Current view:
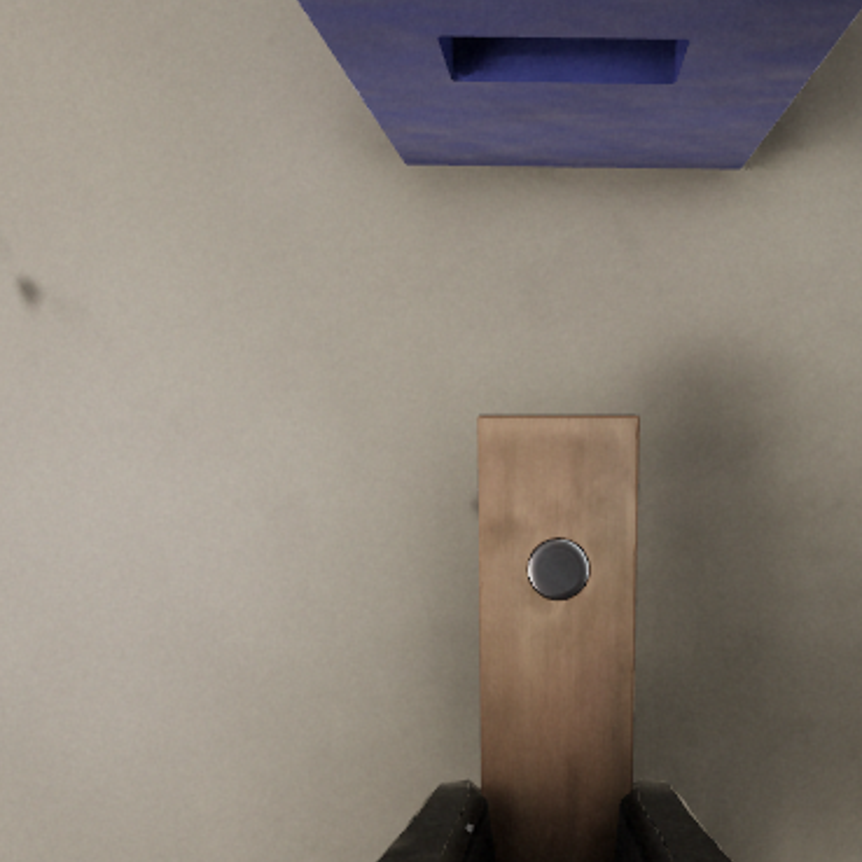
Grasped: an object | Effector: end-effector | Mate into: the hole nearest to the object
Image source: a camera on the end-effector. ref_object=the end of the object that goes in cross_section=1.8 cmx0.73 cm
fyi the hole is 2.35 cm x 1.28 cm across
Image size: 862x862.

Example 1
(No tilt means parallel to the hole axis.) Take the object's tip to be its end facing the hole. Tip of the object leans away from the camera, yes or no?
Yes

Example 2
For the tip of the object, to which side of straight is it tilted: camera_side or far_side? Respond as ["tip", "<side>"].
["tip", "far_side"]

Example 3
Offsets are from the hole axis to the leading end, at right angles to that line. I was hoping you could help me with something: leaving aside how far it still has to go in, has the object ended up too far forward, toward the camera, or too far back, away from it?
back
